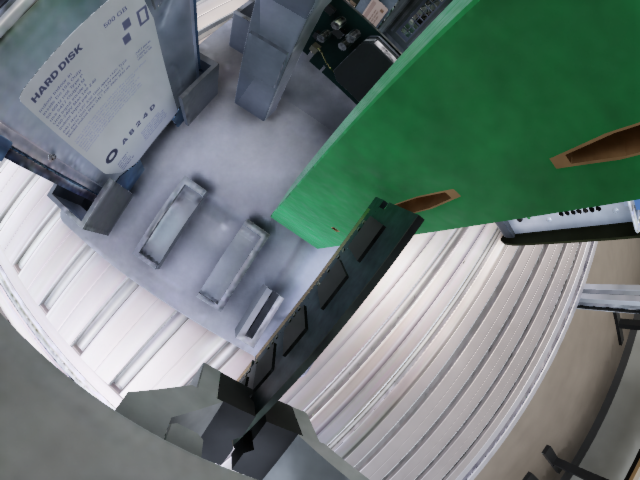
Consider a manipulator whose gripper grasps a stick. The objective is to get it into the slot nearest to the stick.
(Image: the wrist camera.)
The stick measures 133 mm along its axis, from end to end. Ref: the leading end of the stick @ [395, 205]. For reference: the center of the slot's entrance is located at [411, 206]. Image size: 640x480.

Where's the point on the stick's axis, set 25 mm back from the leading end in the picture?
[330, 292]
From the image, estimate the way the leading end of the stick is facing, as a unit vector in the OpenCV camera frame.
[0.58, -0.80, -0.15]
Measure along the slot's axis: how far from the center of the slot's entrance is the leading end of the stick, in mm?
8.1 mm
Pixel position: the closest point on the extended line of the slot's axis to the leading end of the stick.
[398, 230]
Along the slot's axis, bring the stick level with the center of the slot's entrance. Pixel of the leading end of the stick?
[409, 178]
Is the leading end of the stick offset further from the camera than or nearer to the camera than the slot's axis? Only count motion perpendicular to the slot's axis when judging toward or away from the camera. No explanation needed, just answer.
nearer
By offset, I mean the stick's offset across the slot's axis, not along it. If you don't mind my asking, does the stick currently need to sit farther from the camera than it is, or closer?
farther
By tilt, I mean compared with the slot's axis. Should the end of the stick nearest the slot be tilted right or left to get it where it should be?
left
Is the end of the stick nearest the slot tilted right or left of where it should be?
right
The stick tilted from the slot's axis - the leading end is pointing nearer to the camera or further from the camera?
nearer
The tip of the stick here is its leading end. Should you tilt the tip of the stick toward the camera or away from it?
away
